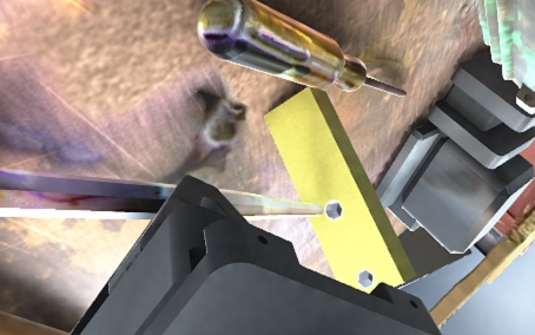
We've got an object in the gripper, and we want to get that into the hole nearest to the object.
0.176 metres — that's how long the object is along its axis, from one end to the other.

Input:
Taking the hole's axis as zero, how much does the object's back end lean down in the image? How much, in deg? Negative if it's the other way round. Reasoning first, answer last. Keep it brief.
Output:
Leading end at (318, 210)
50 mm back along its center line: (260, 207)
If it were straight, that would be at (270, 214)
The difference has a component of 7.8 px up in the image
At about 2.28 px/mm, that's 7.8 / 2.28 = 3.4 mm
Its back end leans asin(3.4 / 50) = 4° that way, so its leading end points down in the image
Answer: -4

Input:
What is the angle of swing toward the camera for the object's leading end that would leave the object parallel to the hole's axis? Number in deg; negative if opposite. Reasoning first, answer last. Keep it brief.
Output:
If it were straight, the object would be seen about 25° from end-on
It's seen about 32° from end-on
Its back end leans 32 - 25 = 7° away from the camera, so its leading end points toward the camera
Answer: -7

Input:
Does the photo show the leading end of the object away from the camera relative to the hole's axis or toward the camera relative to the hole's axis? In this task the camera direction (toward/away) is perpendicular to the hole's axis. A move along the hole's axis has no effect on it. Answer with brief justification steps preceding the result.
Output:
Leading end at (318, 210), hole at (333, 210)
Gap along the axis ≈ 8.8 mm
Pushed straight in, it lands at (325, 210)
Its miss has a component of 7.9 px away from the camera
Scale that way ≈ 1.7 px/mm
Offset = 7.9 / 1.7 = 4.6 mm
Answer: Away

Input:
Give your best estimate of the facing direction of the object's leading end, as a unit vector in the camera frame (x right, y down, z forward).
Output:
[0.53, 0.16, 0.84]

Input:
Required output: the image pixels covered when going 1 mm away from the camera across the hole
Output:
1.7
